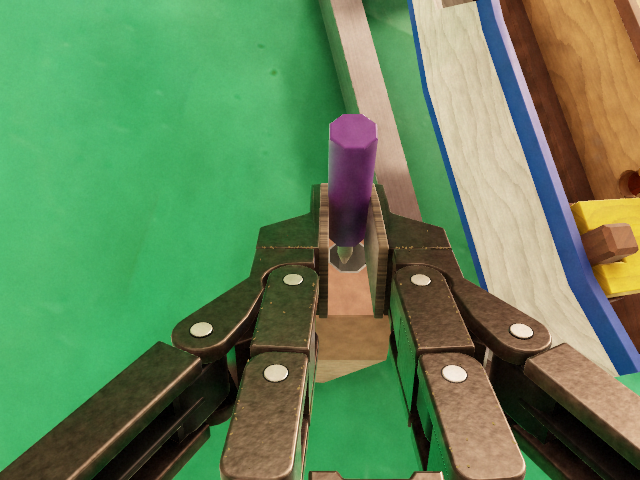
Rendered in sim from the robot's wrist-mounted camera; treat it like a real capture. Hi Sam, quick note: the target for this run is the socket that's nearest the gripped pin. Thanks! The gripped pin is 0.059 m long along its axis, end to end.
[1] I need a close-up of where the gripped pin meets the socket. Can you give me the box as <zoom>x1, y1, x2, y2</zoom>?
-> <zoom>200, 130, 420, 350</zoom>
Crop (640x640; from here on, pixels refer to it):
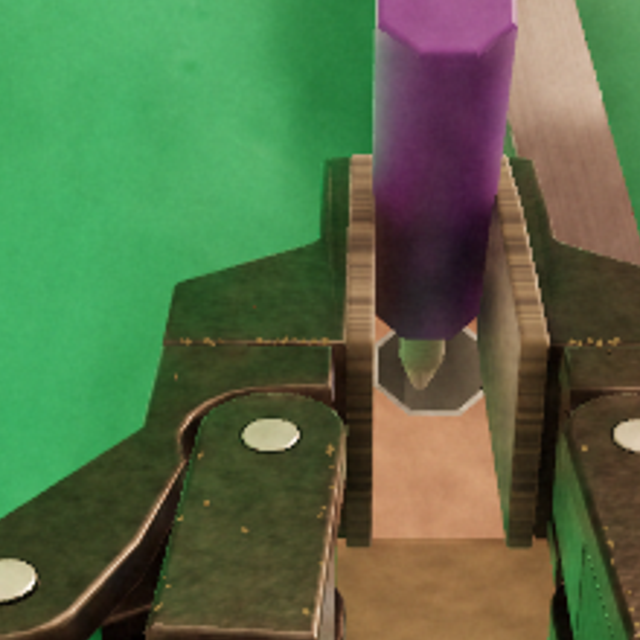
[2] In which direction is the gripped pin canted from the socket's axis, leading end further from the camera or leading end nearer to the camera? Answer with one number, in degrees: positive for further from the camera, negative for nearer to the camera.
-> 5
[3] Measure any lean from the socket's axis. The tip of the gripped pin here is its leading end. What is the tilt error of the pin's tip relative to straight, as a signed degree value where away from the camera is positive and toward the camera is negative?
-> +5°
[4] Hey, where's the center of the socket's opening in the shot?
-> (432, 366)
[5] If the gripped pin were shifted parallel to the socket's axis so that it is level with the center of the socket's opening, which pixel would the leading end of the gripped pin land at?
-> (415, 443)
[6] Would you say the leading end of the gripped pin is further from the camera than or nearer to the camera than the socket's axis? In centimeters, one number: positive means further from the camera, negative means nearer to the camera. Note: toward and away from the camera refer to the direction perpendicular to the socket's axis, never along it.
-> -1.09
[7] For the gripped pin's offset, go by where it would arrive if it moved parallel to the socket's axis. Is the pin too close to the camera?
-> Yes.
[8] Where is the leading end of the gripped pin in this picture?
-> (419, 383)
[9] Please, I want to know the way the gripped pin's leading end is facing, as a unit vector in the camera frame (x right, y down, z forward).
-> [0.00, 0.54, 0.84]
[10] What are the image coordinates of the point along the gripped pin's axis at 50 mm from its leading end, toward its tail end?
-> (441, 74)
